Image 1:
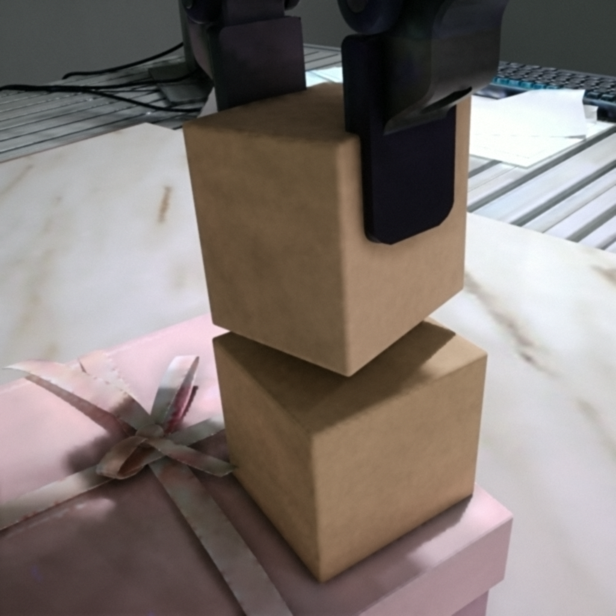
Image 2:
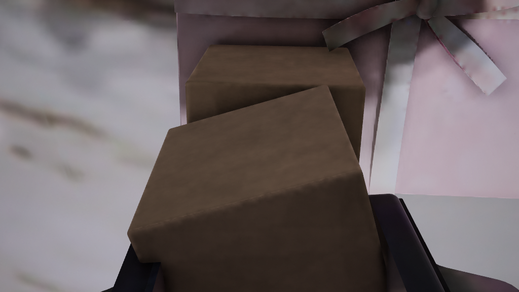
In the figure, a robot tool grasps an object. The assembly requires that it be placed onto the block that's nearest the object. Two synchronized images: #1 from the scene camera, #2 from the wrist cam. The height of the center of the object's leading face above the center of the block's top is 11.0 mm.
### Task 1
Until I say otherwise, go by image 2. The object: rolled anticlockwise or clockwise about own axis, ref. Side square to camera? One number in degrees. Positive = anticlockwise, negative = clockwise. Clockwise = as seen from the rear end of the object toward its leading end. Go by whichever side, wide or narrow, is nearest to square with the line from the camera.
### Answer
13
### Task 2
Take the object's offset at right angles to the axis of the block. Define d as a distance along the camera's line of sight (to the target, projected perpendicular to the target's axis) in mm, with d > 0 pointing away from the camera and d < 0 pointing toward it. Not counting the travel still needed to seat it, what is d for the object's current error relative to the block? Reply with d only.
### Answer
-0.8
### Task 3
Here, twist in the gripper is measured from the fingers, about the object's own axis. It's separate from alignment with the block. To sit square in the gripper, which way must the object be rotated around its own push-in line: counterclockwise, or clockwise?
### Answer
It must be rotated clockwise, by 13 degrees.
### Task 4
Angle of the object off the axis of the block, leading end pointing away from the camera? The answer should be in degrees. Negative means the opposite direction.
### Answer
-1
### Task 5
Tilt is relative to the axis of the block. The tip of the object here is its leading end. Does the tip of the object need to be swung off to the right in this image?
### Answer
Yes.
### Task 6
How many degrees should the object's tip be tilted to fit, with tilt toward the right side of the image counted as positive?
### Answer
3°
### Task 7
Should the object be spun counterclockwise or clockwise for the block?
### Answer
Clockwise
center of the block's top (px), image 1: [345, 343]
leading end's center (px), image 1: [340, 307]
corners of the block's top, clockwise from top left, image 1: [209, 336], [369, 277], [491, 351], [310, 438]
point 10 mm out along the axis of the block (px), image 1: [344, 310]
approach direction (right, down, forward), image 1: [0.05, 0.86, 0.51]
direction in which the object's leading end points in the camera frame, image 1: [0.07, 0.88, 0.46]
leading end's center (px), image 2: [272, 188]
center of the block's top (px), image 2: [272, 173]
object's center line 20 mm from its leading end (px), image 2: [275, 229]
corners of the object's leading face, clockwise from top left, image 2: [167, 128], [327, 82], [368, 243], [226, 279]
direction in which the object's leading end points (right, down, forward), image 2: [0.00, -0.40, 0.92]
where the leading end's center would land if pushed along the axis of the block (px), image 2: [273, 171]
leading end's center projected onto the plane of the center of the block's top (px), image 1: [341, 344]
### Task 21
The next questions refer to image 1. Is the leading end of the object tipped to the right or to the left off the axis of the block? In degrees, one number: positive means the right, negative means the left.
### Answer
1
